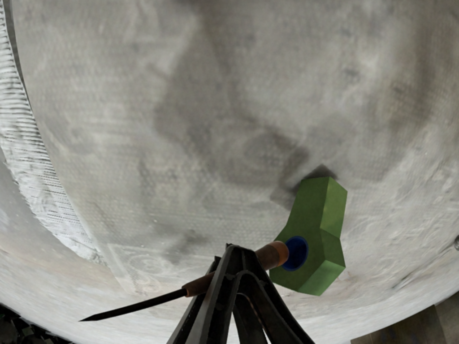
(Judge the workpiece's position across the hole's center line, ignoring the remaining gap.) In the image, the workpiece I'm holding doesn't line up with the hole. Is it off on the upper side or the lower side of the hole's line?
lower
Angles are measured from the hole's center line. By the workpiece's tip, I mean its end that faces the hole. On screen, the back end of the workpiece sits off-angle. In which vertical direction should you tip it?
Up
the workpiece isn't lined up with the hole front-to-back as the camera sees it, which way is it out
back, away from the camera
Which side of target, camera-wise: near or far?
Far.
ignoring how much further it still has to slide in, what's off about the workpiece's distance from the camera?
it's too far
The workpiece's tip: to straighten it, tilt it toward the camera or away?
Toward, by 19°.
